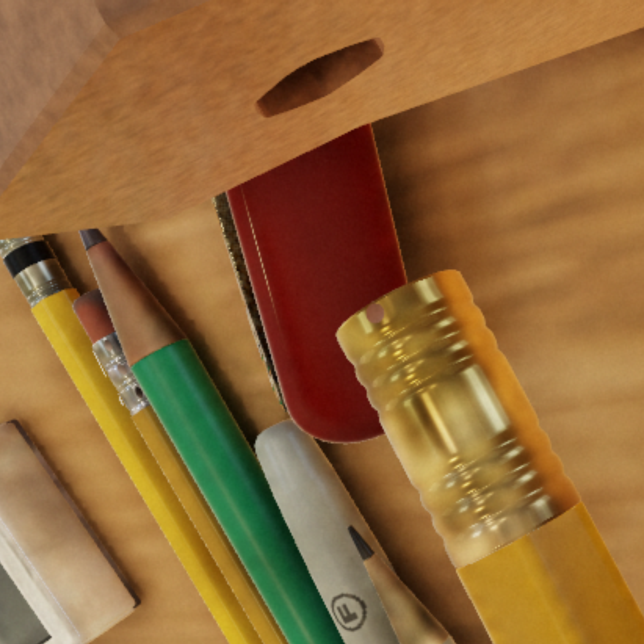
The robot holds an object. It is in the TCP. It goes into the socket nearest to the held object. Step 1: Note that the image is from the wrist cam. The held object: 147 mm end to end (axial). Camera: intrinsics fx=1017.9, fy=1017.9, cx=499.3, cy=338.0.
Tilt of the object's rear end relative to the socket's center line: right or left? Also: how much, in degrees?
1 degree left
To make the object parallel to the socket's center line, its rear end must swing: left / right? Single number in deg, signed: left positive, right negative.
-1
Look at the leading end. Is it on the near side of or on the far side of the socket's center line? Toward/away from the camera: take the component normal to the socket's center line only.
near side
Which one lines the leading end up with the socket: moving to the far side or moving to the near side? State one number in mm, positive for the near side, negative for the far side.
-4.8
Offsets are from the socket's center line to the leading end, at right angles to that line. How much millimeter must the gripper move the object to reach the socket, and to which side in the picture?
2.2 mm to the right
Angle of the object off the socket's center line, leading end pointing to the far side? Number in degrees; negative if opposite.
11
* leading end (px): (397, 303)
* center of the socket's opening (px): (320, 78)
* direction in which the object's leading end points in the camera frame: [-0.47, -0.87, 0.12]
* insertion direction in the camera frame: [-0.48, -0.88, -0.06]
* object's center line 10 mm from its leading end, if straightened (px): (489, 469)
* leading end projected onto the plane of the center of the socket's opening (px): (272, 78)
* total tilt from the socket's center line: 11 degrees
